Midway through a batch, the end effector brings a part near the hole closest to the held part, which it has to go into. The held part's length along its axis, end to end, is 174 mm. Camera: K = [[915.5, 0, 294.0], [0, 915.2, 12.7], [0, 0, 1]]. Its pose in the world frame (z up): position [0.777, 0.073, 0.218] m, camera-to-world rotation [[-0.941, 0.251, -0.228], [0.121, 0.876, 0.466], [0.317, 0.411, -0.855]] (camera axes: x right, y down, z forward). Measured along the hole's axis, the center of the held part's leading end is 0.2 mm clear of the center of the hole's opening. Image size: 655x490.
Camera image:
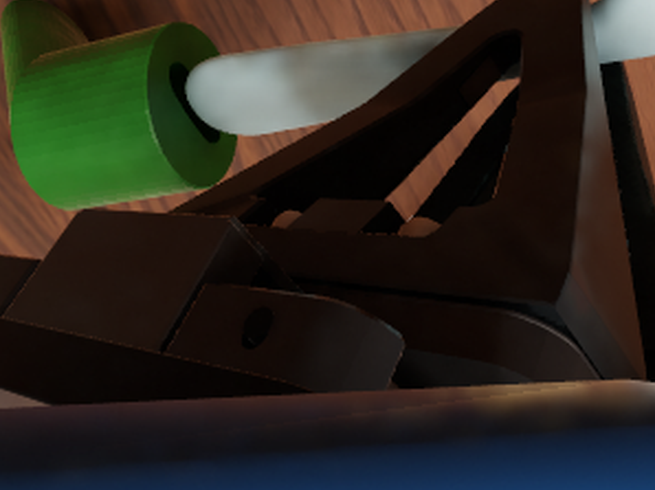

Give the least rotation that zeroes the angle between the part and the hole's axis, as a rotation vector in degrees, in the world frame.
[0, -10, -4]
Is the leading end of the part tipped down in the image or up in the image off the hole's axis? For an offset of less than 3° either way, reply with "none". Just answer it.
none
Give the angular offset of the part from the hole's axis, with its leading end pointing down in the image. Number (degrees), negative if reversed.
-1.6
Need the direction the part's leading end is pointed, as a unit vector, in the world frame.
[0.67, 0.32, -0.66]
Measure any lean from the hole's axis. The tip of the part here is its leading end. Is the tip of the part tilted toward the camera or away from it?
away
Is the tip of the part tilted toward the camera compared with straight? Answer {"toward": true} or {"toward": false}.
{"toward": false}
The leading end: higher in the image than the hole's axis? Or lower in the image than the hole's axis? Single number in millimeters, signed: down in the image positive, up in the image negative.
0
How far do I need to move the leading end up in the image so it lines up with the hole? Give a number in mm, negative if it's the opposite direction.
0
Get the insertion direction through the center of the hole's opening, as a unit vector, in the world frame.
[0.80, 0.27, -0.54]
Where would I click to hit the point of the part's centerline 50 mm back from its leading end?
(384, 71)
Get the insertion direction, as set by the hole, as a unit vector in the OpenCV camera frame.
[-0.89, 0.21, 0.40]
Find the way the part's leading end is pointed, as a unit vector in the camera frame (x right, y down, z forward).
[-0.81, 0.18, 0.56]
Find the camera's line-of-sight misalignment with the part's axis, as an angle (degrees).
48.5°
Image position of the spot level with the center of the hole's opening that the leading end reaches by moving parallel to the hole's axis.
(195, 103)
